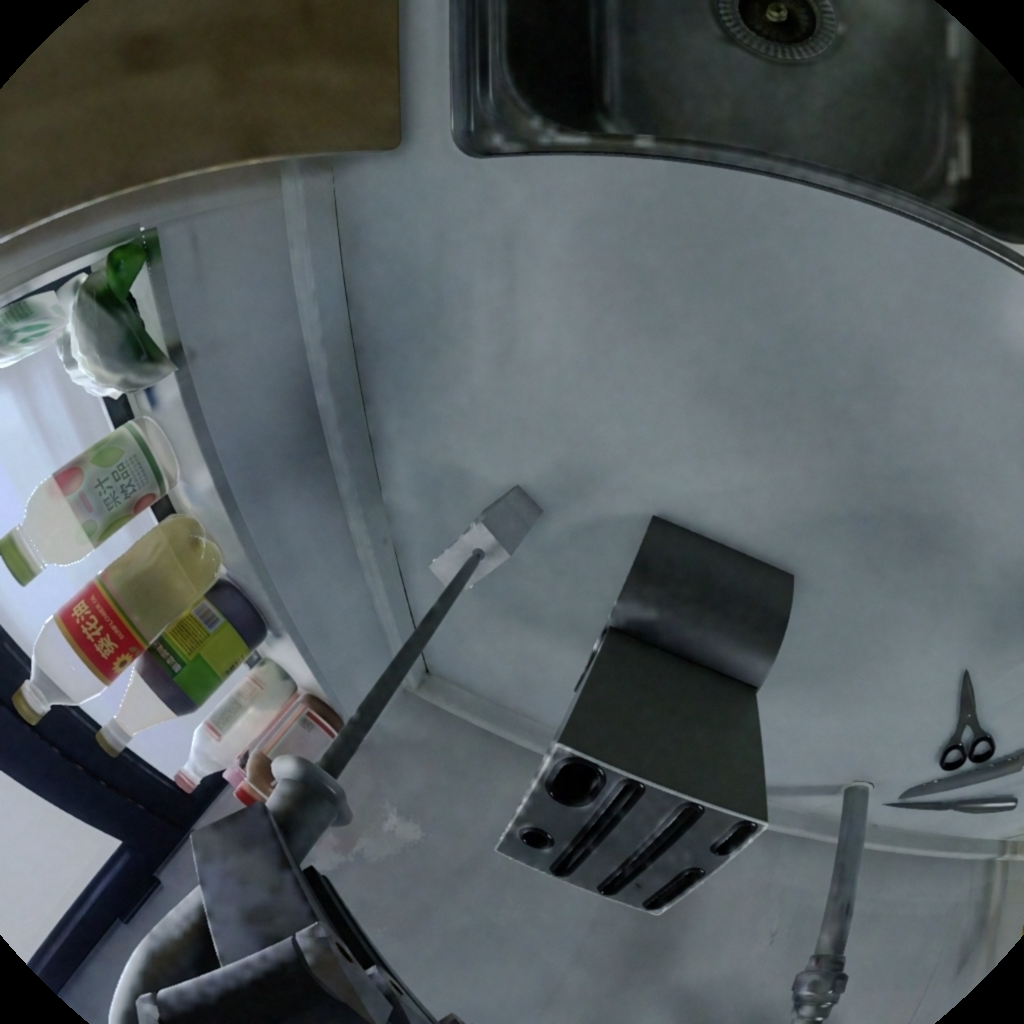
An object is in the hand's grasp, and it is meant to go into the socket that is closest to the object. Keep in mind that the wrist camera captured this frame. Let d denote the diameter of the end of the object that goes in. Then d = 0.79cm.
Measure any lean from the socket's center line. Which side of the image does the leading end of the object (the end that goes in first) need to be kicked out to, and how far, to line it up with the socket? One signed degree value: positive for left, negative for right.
-2.8°

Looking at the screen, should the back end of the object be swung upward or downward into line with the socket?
upward

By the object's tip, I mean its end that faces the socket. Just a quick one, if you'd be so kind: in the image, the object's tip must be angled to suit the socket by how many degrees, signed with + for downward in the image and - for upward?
+2.2°
